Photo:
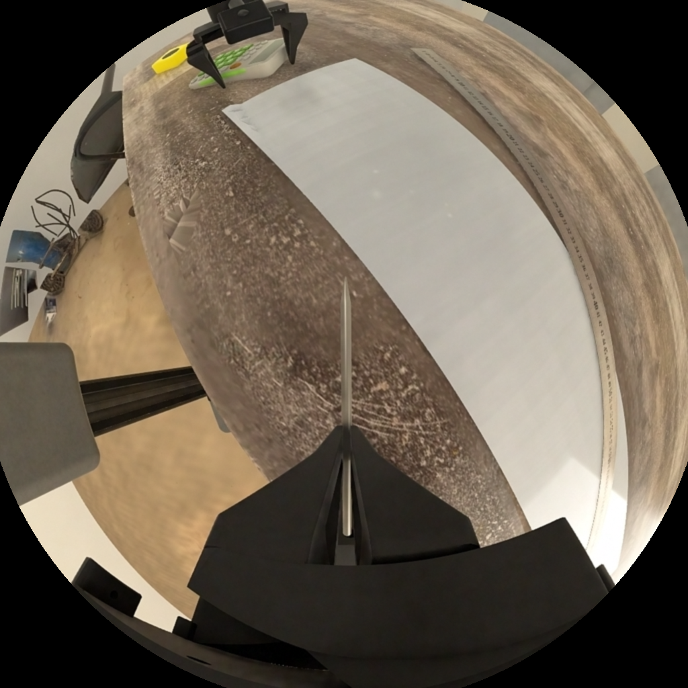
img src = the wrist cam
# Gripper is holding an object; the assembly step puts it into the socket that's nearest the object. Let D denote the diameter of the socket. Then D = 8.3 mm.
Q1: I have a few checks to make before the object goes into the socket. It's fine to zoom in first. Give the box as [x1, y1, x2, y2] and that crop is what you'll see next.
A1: [290, 480, 390, 580]
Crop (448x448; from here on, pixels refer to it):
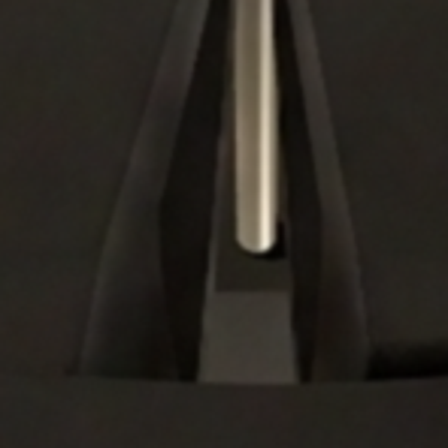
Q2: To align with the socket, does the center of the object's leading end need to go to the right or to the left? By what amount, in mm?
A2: Right, 2 mm
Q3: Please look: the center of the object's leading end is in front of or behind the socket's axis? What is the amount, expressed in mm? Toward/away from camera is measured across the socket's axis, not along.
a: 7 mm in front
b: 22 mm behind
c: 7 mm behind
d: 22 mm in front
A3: a
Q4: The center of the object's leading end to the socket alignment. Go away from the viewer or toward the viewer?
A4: Away
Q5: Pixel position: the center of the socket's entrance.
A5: (272, 240)
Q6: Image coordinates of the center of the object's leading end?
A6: (256, 242)
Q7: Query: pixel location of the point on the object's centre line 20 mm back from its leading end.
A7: (256, 123)
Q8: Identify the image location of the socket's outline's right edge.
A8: (305, 239)
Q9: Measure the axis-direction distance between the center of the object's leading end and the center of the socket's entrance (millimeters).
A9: 6 mm
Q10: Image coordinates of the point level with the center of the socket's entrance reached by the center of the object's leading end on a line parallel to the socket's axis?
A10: (257, 274)
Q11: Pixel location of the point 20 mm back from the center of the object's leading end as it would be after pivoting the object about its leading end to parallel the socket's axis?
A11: (253, 123)
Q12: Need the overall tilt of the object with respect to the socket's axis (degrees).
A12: 1.2°
